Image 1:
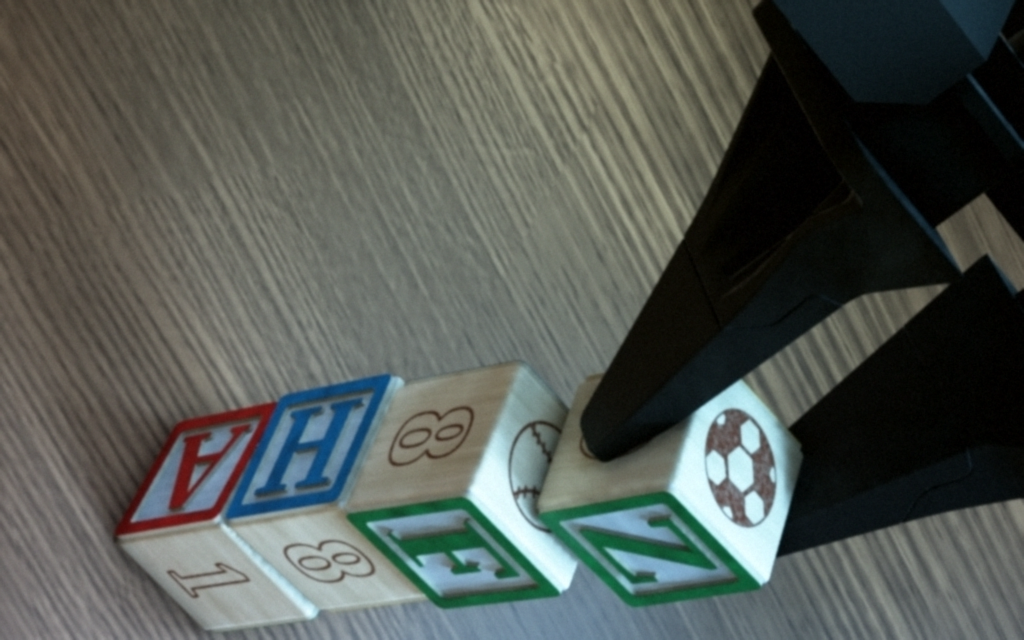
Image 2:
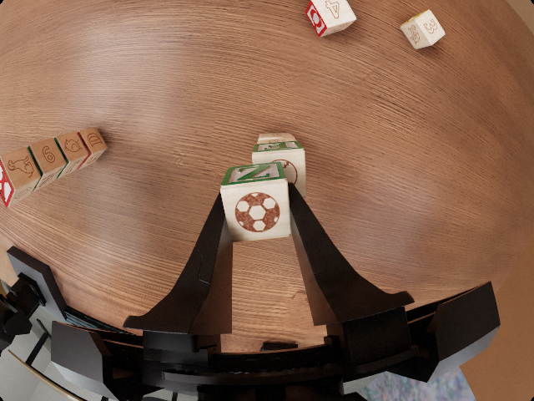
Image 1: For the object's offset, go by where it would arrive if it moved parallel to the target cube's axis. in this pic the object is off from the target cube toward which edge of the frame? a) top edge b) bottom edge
b

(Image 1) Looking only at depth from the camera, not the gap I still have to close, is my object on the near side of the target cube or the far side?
It's on the far side.

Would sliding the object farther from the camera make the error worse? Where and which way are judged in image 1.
Yes

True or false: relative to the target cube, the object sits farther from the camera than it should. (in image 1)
True
